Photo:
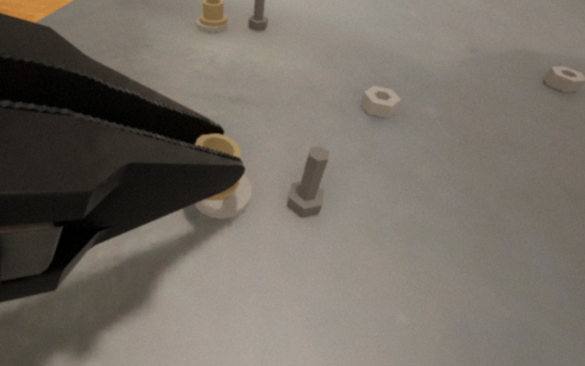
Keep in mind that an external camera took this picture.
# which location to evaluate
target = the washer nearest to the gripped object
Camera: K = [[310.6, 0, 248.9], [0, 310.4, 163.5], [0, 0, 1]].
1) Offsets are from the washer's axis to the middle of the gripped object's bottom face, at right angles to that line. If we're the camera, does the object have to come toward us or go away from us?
away from us
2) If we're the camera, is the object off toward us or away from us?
toward us
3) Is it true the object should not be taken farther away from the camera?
No
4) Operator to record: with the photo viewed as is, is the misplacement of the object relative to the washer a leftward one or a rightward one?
Leftward
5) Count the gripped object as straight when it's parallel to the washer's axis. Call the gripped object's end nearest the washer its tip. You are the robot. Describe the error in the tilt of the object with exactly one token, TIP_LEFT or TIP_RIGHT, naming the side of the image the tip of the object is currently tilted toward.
TIP_LEFT
